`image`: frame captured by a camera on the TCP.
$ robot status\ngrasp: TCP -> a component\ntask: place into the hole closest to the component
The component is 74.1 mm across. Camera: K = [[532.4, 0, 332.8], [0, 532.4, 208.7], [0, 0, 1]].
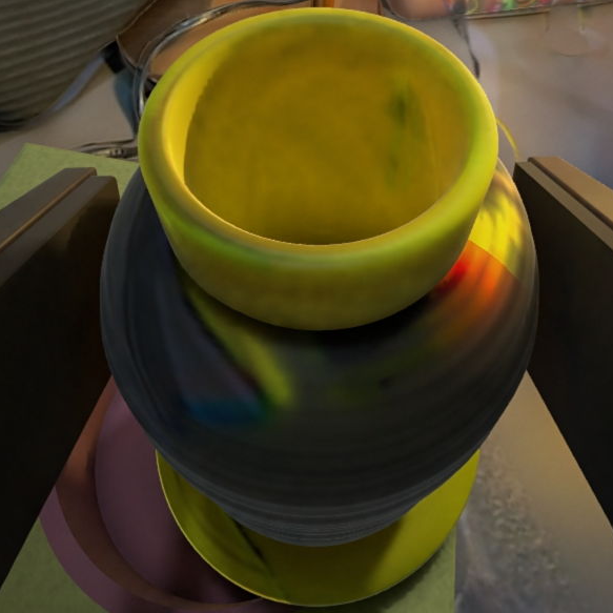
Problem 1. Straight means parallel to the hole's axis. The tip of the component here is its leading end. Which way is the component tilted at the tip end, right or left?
Right
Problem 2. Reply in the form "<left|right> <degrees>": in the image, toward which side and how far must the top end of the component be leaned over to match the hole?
right 4.2
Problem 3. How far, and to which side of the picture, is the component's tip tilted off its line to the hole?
4.2° to the right
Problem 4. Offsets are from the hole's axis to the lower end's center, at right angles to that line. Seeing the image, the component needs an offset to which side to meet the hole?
The left
